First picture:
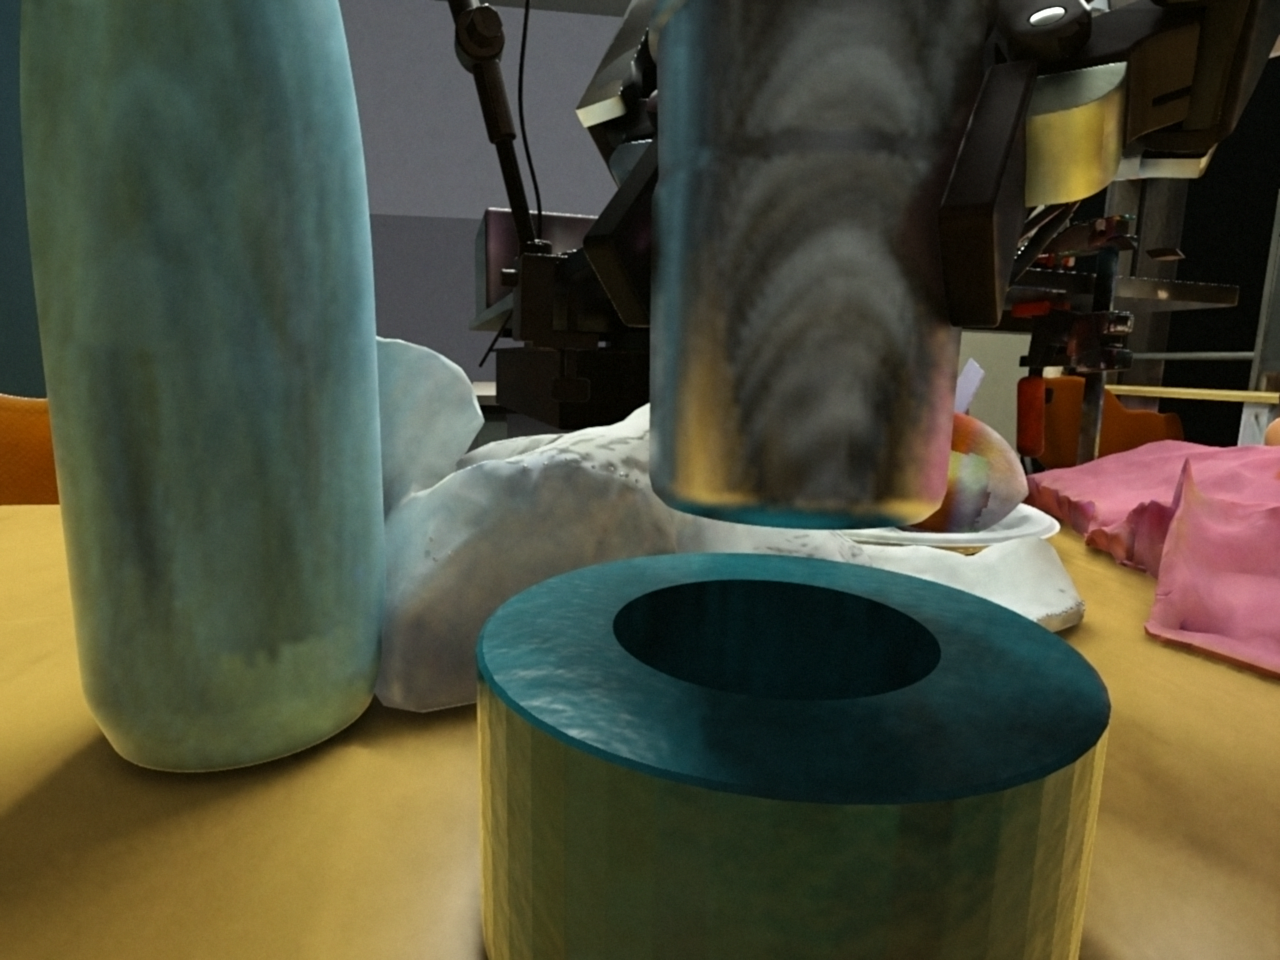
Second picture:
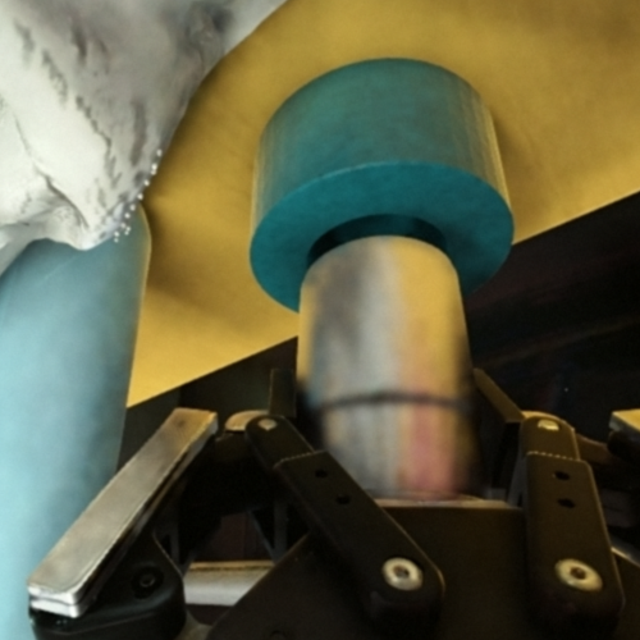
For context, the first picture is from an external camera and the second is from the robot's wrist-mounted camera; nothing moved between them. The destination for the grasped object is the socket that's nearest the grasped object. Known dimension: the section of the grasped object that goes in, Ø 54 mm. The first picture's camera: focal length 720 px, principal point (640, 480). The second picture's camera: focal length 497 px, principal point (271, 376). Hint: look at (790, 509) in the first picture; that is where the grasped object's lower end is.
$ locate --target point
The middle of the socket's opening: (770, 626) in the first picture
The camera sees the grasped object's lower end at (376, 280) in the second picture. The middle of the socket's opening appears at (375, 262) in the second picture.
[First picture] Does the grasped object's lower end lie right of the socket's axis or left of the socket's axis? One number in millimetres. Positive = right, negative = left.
+2.4
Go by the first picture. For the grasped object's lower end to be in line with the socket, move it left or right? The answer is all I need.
Left
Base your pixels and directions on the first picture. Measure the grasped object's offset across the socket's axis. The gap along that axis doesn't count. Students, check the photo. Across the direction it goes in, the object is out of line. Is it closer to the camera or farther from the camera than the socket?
Farther
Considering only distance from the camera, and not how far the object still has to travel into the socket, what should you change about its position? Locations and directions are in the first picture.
Move it closer to the camera
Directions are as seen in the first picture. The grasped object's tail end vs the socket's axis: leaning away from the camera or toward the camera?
Away
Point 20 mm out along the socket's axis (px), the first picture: (776, 513)
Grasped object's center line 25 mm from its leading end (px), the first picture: (797, 374)
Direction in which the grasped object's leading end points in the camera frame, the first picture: [-0.03, 0.99, 0.11]
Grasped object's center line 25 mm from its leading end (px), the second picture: (379, 341)
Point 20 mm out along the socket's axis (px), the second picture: (378, 306)
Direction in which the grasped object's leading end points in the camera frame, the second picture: [0.05, -0.89, 0.45]
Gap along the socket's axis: 18.1 mm
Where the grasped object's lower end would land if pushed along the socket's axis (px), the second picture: (373, 239)
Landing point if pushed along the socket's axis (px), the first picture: (785, 602)
